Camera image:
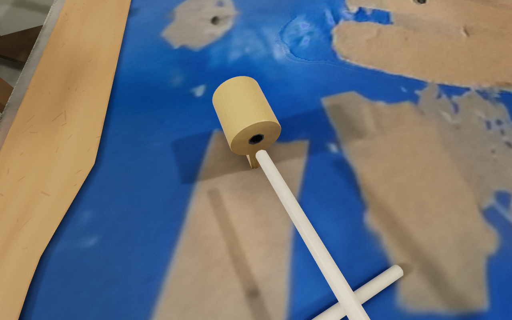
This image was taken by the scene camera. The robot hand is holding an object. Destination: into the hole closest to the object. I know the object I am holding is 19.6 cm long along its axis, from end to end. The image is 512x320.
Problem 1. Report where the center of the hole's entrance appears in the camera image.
x=256, y=139
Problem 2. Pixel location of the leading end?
x=259, y=152
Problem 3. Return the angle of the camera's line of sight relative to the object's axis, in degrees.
61
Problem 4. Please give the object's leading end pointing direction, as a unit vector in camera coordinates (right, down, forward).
[-0.44, -0.77, 0.47]
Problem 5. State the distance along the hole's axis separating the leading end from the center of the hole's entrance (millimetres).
10
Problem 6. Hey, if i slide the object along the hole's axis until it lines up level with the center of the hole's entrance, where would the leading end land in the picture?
x=253, y=138
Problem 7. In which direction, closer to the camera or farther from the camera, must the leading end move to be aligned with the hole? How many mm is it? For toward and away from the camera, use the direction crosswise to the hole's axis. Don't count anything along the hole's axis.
2 mm farther
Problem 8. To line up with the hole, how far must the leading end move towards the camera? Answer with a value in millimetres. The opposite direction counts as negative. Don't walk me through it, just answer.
-2
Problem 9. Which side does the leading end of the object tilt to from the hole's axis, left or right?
Left
